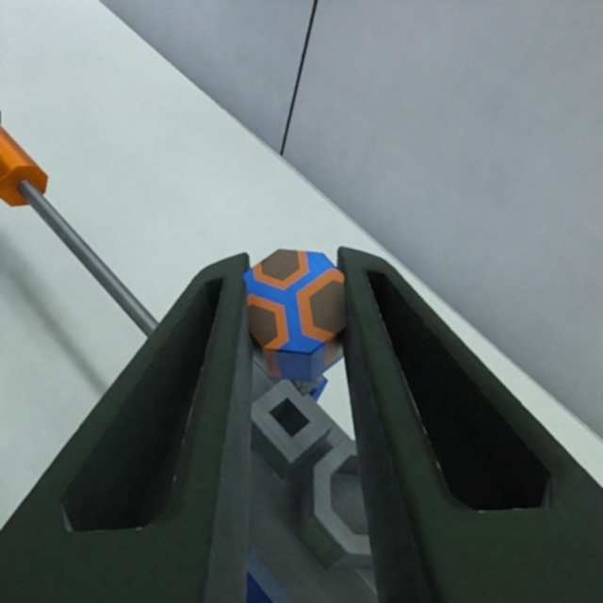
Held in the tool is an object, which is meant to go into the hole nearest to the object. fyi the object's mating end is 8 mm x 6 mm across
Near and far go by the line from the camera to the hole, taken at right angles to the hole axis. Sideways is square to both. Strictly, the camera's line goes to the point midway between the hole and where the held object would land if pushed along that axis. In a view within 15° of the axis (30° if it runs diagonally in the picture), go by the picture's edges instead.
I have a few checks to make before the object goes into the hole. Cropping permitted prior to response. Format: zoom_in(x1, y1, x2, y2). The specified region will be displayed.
zoom_in(170, 270, 390, 490)
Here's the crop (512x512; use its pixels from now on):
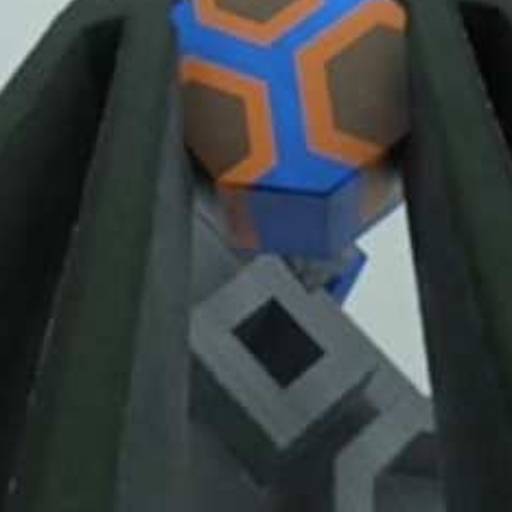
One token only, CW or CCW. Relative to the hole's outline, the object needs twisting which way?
CCW
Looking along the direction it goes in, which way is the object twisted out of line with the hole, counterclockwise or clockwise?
It's twisted 5° clockwise out of line.
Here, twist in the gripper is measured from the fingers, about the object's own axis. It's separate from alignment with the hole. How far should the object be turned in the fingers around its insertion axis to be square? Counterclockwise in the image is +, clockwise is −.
-35°
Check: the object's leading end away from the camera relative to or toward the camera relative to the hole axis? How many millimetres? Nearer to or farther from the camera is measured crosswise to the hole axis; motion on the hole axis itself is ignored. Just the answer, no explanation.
1 mm toward
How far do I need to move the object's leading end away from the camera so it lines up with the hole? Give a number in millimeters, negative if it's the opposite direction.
1
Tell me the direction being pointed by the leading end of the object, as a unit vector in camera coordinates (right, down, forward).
[0.03, 0.39, 0.92]
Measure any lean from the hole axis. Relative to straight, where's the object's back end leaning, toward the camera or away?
It's leaning toward the camera.
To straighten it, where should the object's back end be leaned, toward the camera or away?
It should be leaned away from the camera.
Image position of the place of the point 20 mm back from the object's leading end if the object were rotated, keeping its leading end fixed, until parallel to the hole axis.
(362, 124)
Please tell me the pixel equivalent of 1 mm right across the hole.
9.3
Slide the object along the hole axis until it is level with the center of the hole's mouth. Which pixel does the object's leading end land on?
(263, 342)
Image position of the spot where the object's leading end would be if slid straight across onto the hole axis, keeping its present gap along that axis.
(325, 243)
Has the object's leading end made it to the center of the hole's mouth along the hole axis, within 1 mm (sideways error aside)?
No
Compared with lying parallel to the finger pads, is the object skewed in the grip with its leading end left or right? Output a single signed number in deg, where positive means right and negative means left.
2
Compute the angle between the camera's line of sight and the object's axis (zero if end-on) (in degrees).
15
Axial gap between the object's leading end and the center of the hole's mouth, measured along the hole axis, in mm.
22 mm
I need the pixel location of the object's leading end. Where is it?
(308, 244)
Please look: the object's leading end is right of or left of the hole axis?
Left
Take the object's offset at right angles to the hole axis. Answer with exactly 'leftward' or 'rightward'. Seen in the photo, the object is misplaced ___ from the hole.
leftward
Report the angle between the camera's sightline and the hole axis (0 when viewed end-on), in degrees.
27
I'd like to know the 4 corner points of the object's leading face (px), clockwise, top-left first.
(256, 230), (307, 192), (360, 257), (309, 297)
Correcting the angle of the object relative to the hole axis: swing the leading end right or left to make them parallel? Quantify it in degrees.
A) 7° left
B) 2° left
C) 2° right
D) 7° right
A
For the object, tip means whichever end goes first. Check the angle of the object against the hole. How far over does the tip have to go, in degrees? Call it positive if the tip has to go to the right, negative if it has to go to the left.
-7°
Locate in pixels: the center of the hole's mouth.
(278, 342)
